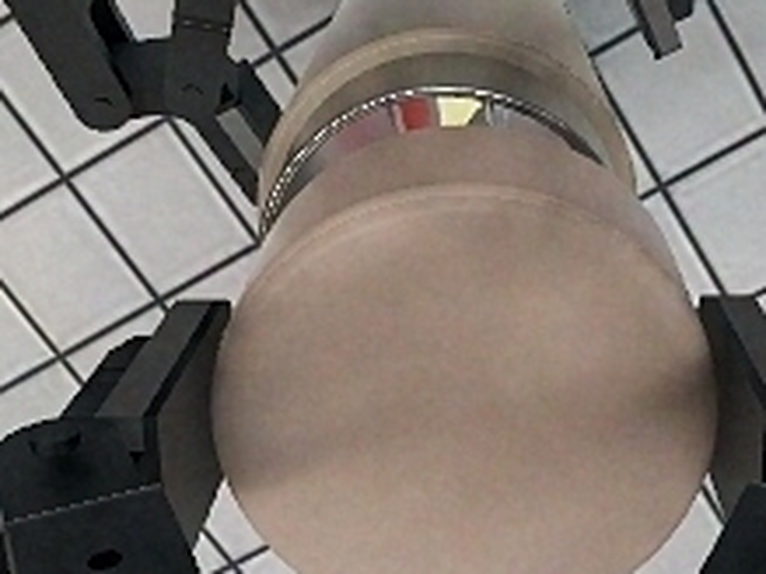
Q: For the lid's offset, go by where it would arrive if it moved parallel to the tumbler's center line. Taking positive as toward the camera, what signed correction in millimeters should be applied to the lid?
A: +6.8 mm
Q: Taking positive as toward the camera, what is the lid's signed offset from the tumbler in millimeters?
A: -6.8 mm
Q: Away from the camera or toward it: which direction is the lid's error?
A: Away from the camera.
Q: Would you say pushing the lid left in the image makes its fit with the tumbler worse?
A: No
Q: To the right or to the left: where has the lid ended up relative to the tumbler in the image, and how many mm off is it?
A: To the right, 3.1 mm
